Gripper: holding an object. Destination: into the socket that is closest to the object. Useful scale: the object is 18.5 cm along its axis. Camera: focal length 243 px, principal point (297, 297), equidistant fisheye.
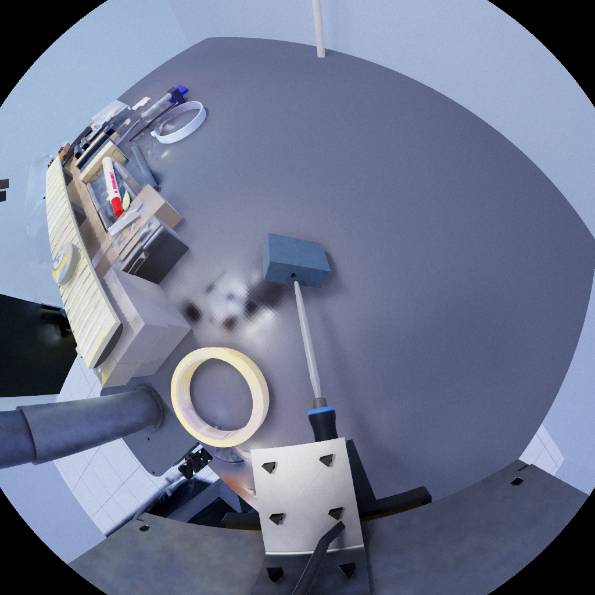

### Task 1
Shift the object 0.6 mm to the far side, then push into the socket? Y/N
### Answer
No. Swing the object's tail end 11° to the near side, pivoting on its leading end. Then make that move, and push it straight in.

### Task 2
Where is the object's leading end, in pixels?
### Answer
(295, 282)

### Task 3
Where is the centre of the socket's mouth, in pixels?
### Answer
(294, 275)

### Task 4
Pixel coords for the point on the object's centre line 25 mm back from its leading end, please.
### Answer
(301, 309)

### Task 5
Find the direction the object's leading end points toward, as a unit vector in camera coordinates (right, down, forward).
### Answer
[-0.17, -0.86, 0.48]

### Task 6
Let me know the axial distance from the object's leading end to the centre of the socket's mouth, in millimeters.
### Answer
8.8

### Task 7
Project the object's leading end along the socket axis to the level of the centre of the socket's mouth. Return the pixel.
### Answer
(294, 274)
